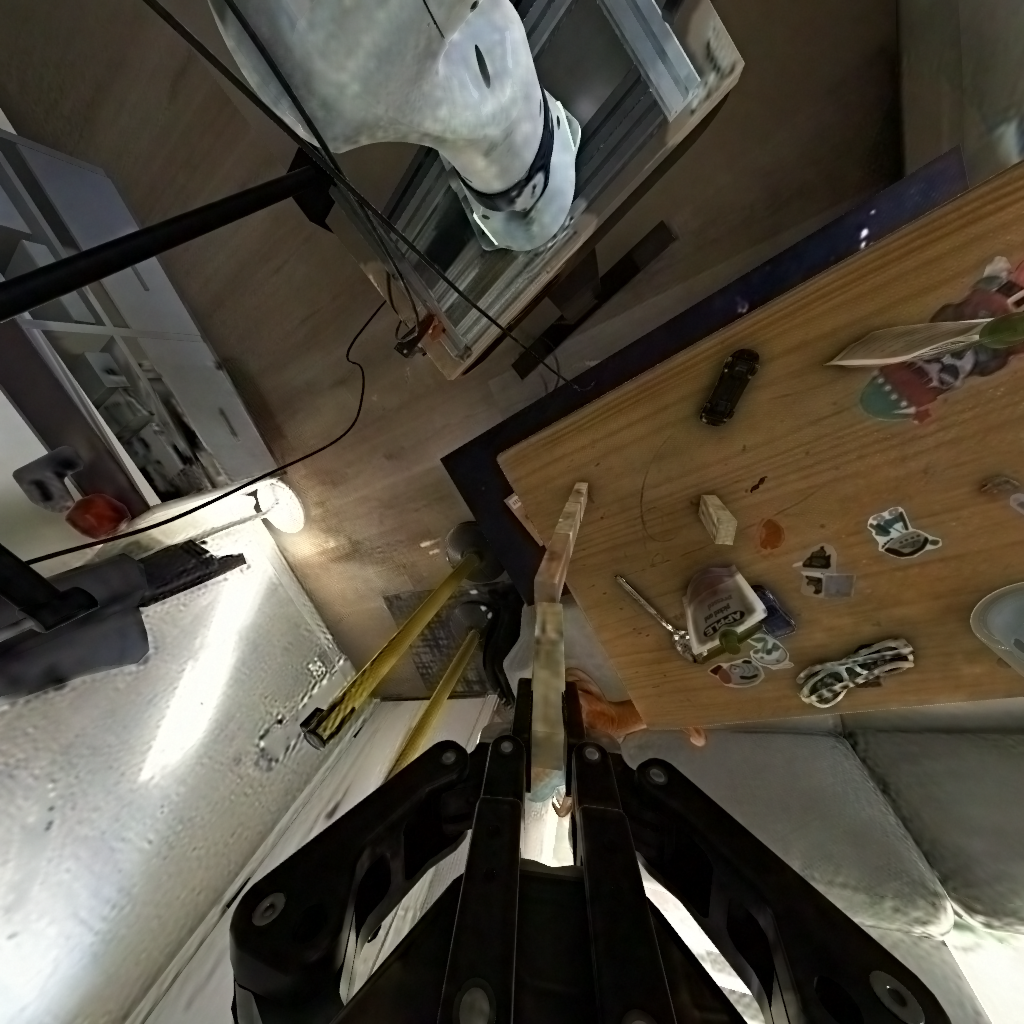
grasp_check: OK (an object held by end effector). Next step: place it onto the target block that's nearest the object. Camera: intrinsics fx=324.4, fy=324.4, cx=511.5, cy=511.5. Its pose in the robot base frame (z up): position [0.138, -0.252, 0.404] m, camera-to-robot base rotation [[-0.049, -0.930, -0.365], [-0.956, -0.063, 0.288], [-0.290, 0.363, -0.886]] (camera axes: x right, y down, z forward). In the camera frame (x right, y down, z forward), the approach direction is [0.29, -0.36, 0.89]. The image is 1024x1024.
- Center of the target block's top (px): [545, 597]
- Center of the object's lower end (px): [548, 618]
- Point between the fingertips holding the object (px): [546, 699]
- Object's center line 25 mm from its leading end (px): [548, 651]
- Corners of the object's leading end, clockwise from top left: [537, 601], [562, 603], [559, 634], [535, 632]
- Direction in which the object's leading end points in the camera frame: [0.11, -0.41, 0.91]
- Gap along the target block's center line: 19.1 mm
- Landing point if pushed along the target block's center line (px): [554, 599]
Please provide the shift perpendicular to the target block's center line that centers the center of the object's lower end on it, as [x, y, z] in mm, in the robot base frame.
[0.7, 6.1, 0.0]
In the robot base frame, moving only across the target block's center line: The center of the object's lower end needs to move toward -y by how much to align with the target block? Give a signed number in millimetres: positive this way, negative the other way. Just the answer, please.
-6.1
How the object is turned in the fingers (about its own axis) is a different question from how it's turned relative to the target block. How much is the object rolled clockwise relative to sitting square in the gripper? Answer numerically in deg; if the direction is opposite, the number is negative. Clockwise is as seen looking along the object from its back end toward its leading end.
1
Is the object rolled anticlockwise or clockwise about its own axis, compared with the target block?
Clockwise
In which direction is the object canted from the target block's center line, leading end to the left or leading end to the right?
Left
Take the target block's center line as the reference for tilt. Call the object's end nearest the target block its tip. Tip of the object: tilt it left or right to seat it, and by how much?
Right by 11°
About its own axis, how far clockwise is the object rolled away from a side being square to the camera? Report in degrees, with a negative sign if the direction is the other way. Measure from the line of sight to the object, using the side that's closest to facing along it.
2
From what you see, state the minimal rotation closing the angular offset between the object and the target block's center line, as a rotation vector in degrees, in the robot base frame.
[-10, 2, 0]
